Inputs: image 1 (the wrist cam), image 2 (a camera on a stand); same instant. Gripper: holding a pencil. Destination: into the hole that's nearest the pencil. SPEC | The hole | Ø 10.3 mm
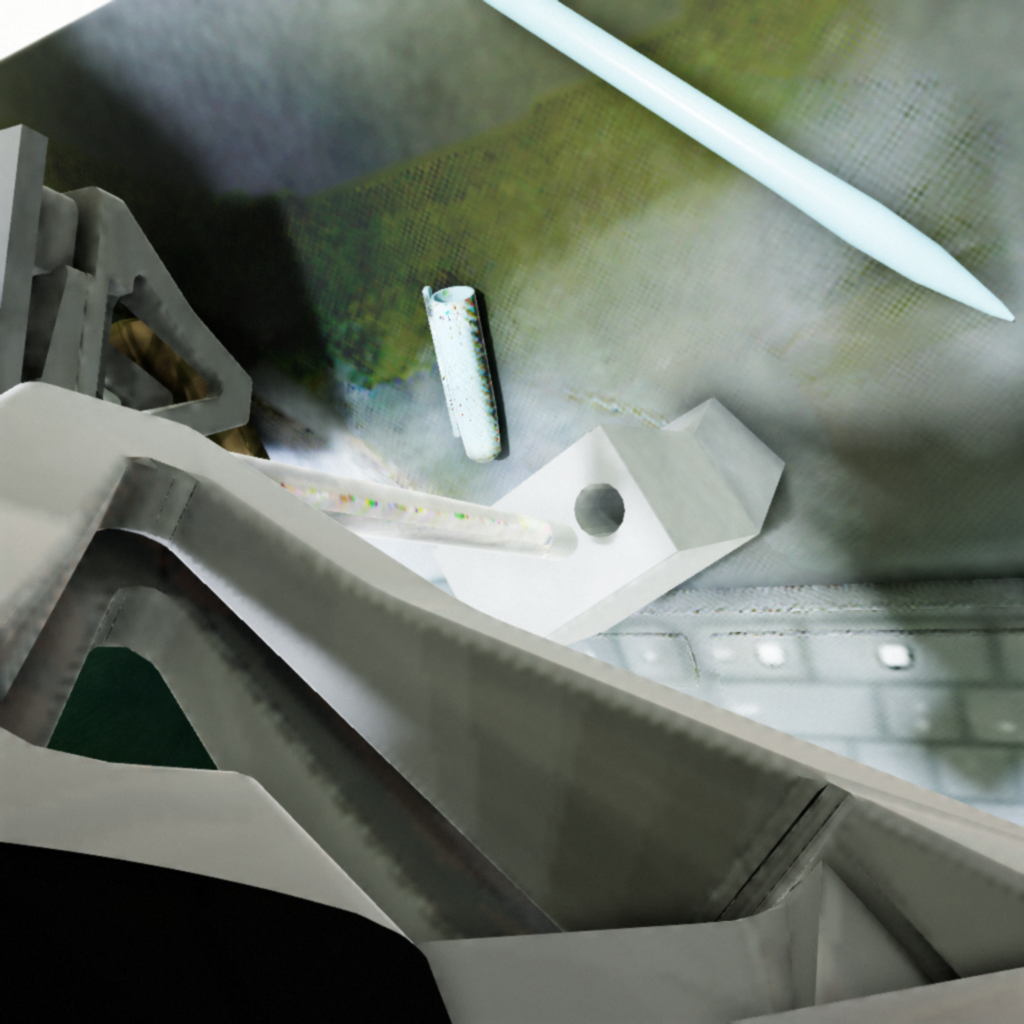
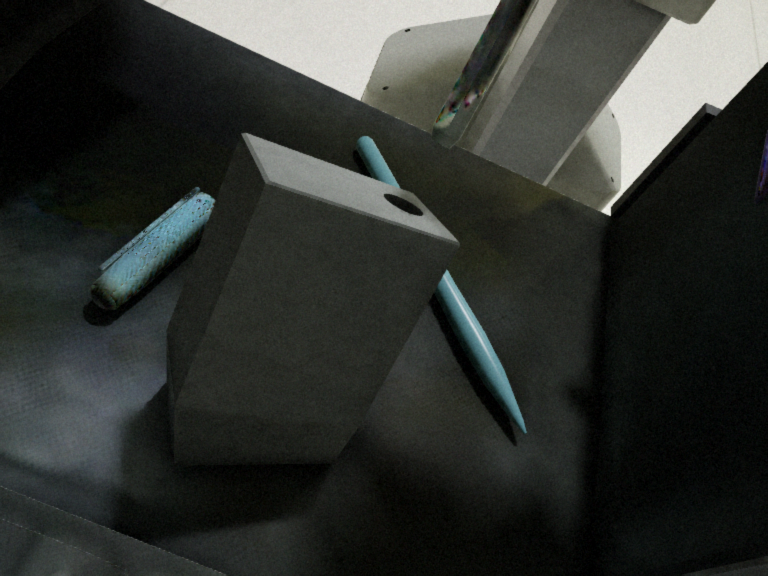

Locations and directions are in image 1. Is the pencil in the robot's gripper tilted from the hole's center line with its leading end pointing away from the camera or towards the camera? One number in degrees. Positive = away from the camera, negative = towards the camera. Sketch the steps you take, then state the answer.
Leading end at (566, 542)
50 mm back along its center line: (402, 514)
If it were straight, that would be at (392, 568)
The difference has a component of 14.0 px towards the camera
At about 6.39 px/mm, that's 14.0 / 6.39 = 2.2 mm
Its back end leans asin(2.2 / 50) = 3° that way, so its leading end points away from the camera
=> +3
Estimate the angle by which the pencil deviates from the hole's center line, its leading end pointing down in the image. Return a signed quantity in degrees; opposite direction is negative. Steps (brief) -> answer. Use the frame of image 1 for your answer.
Leading end at (566, 542)
50 mm back along its center line: (402, 514)
If it were straight, that would be at (392, 568)
The difference has a component of 52.6 px up in the image
At about 7.89 px/mm, that's 52.6 / 7.89 = 6.7 mm
Its back end leans asin(6.7 / 50) = 8° that way, so its leading end points down in the image
=> +8
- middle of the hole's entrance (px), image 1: (599, 509)
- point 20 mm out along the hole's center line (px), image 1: (550, 514)
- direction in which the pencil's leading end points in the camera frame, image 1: [0.46, 0.10, 0.88]
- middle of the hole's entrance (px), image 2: (403, 204)
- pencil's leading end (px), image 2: (439, 144)
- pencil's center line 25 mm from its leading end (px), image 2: (499, 35)
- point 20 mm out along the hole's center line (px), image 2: (443, 125)
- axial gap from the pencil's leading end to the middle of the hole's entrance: 16.7 mm
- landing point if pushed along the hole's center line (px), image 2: (405, 211)
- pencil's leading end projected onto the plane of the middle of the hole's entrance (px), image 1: (605, 536)
